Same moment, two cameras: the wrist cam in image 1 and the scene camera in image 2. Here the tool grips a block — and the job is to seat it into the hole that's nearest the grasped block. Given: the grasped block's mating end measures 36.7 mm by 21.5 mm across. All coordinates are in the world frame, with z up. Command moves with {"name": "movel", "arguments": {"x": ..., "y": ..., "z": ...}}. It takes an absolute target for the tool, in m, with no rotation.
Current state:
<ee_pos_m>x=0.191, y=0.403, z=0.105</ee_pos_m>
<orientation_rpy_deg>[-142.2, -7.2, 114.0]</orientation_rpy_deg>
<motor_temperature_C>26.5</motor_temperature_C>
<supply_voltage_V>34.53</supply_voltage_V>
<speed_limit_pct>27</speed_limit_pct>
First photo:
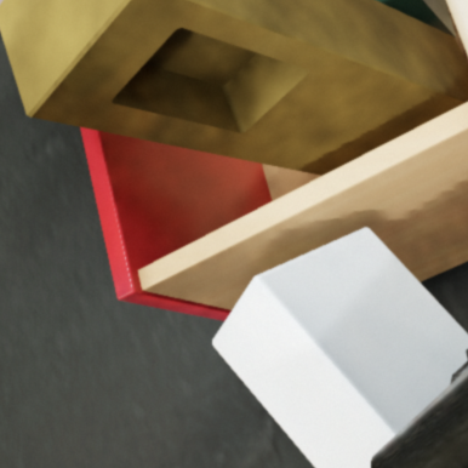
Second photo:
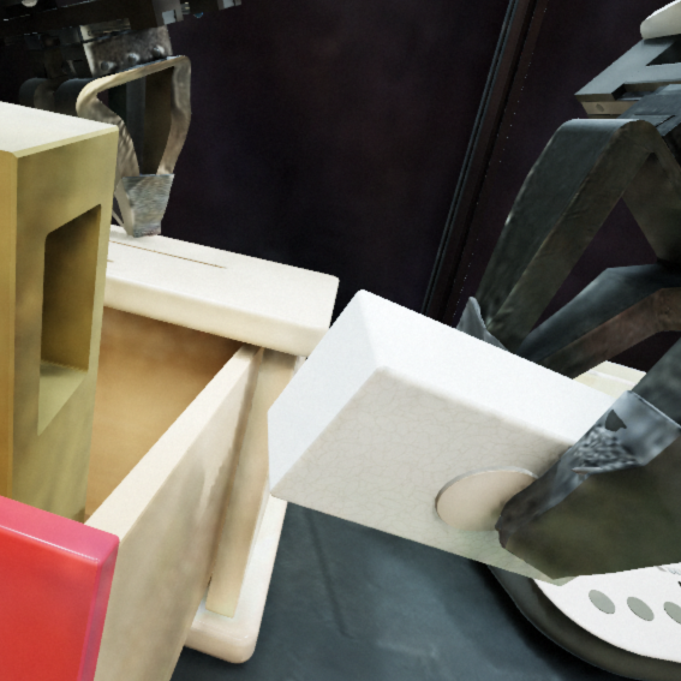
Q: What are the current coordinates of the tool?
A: x=0.191, y=0.403, z=0.105
